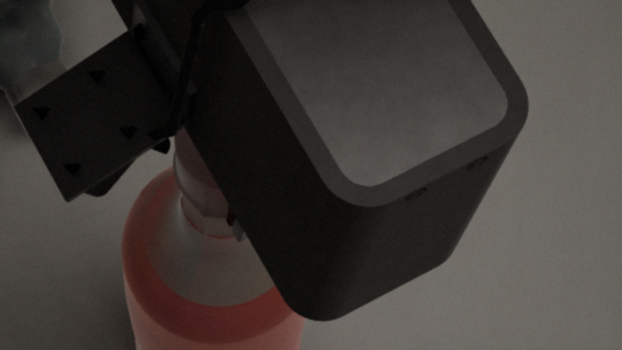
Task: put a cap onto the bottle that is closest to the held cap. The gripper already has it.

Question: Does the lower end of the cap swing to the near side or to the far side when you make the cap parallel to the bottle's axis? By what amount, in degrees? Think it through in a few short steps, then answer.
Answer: If it were straight, the cap would be seen about 18° from end-on
It's seen about 18° from end-on
Its top leans 18 - 18 = 0°
Answer: 0°
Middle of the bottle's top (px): [222, 180]
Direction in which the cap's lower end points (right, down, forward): [-0.03, 0.30, 0.95]
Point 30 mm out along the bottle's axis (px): [222, 147]
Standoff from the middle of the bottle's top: 17.2 mm
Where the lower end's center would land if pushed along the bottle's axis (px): [229, 181]
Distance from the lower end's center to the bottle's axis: 1.9 mm
